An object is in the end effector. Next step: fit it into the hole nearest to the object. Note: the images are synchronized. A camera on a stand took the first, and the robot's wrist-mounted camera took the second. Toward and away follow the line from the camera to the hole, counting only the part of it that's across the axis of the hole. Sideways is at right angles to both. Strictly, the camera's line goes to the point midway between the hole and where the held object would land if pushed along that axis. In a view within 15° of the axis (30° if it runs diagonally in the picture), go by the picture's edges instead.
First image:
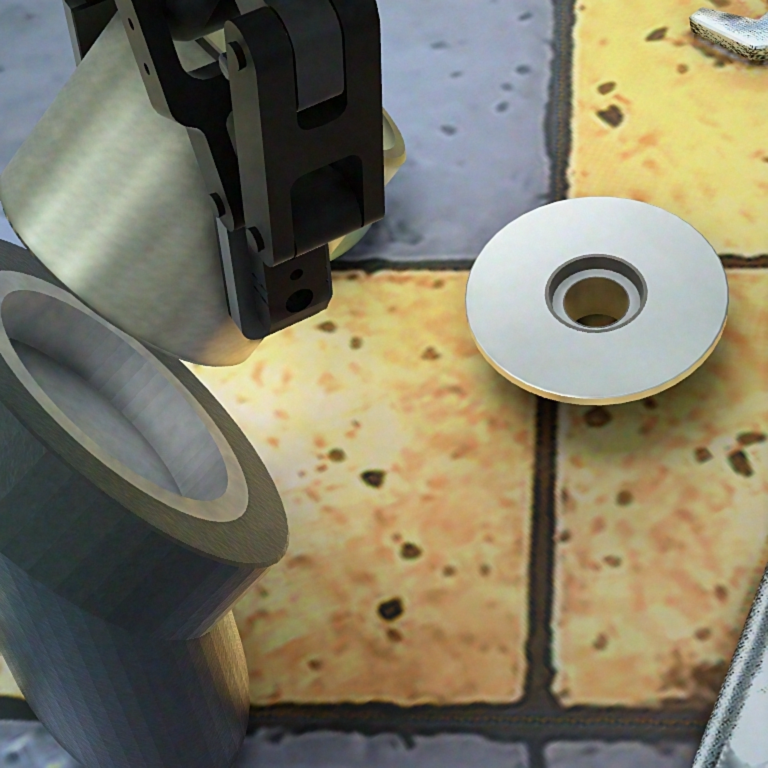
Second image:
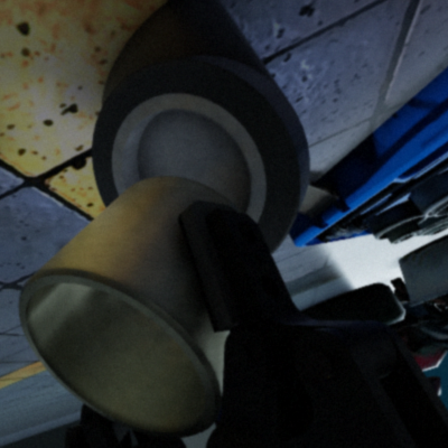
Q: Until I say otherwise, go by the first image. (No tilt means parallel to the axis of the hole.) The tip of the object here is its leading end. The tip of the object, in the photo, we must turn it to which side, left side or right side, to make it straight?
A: left

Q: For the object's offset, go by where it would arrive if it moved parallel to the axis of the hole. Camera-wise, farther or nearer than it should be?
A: Nearer

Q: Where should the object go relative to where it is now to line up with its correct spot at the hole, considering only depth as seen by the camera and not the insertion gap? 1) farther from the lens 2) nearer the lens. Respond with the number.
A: 1

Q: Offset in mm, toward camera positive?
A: 14 mm

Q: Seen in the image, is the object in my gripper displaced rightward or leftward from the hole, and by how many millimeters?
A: Leftward, 18 mm

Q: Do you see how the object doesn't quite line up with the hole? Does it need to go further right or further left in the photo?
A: It needs to go further right.

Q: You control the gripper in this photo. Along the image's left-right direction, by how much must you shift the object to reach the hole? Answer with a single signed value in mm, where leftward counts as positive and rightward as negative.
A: -18 mm

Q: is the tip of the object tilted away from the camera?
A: yes
